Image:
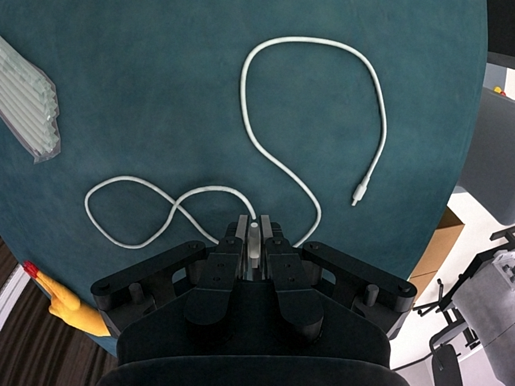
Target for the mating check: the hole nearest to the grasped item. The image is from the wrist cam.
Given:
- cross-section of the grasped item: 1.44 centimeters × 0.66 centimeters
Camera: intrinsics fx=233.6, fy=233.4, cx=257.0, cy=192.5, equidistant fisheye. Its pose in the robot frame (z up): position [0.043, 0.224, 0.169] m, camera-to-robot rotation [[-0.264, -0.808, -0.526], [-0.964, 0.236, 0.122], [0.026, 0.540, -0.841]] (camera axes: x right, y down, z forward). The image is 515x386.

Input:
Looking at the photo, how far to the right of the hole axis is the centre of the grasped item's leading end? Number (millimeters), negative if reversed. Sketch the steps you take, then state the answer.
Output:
Leading end at (254, 261), hole at (257, 273)
Gap along the axis ≈ 14.3 mm
Pushed straight in, it lands at (254, 273)
Its miss has a component of 3.3 px to the left
Scale that way ≈ 1.33 px/mm
Offset = 3.3 / 1.33 = 2.5 mm
So: -2.5

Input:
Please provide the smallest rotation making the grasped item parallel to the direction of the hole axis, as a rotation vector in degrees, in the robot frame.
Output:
[1, 4, 1]

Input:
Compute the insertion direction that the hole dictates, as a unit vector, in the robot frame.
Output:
[-0.97, 0.26, 0.00]

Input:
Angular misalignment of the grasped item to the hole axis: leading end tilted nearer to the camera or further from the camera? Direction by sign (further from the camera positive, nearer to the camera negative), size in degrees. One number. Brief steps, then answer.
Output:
If it were straight, the grasped item would be seen about 41° from end-on
It's seen about 36° from end-on
Its rear end leans 41 - 36 = 5° nearer to the camera, so its leading end points further from the camera
So: +5

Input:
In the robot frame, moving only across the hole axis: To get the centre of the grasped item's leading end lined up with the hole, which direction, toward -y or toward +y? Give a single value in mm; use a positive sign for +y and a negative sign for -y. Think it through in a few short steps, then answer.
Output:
Move to the right ≈ 2.5 mm, along [-0.26, -0.97, 0.01]
Move further from the camera ≈ -0.1 mm, along [0.00, -0.01, -1.00]
y: 2.5 × -0.97 + -0.1 × -0.01 = -2.4 mm
So: -2.4
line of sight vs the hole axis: 38°
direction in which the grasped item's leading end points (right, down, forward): [-0.01, 0.80, 0.61]
